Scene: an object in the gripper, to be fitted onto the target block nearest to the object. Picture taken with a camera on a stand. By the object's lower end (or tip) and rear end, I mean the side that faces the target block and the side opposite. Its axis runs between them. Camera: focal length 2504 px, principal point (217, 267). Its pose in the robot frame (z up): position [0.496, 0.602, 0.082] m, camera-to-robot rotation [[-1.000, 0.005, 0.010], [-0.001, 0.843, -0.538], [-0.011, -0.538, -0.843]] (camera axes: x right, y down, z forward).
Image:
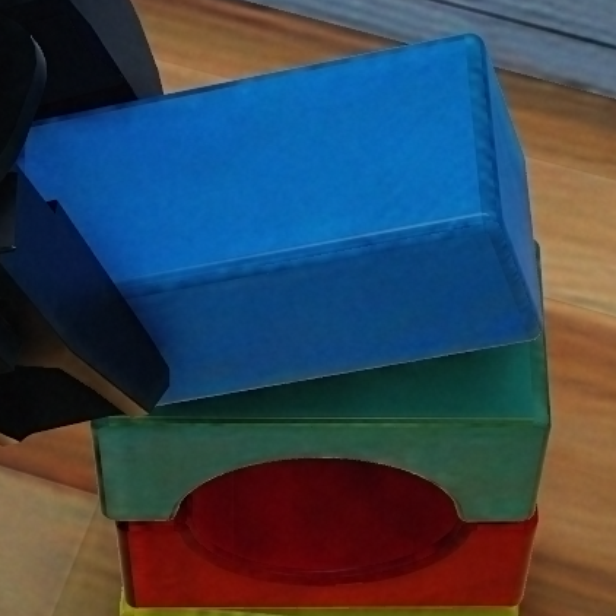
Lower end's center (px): (307, 288)
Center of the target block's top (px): (319, 326)
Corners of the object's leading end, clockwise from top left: (89, 238), (525, 154), (546, 343), (88, 423)
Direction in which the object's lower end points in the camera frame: [0.29, 0.51, 0.81]
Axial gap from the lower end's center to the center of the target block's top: 11 mm
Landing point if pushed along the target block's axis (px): (306, 331)
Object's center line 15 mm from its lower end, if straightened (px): (310, 224)

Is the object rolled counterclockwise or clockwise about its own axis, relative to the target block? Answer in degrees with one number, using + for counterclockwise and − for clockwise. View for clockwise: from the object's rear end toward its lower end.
2

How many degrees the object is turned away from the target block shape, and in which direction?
2° counterclockwise

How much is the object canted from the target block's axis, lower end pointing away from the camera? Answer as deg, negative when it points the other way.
1

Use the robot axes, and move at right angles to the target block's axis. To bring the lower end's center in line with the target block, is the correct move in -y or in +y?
-y

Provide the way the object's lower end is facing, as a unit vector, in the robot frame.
[-0.28, 0.00, -0.96]

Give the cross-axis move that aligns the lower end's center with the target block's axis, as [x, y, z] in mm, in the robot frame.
[-1.8, -0.9, 0.0]

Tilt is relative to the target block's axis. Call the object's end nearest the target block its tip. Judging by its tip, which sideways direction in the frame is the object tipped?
Right

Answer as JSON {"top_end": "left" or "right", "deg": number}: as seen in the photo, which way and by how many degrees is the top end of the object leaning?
{"top_end": "left", "deg": 16}

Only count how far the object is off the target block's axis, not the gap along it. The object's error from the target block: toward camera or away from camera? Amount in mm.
Toward camera, 1 mm.

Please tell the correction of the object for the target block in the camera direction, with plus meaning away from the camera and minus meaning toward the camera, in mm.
+1 mm

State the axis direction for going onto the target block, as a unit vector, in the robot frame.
[0.00, 0.00, -1.00]
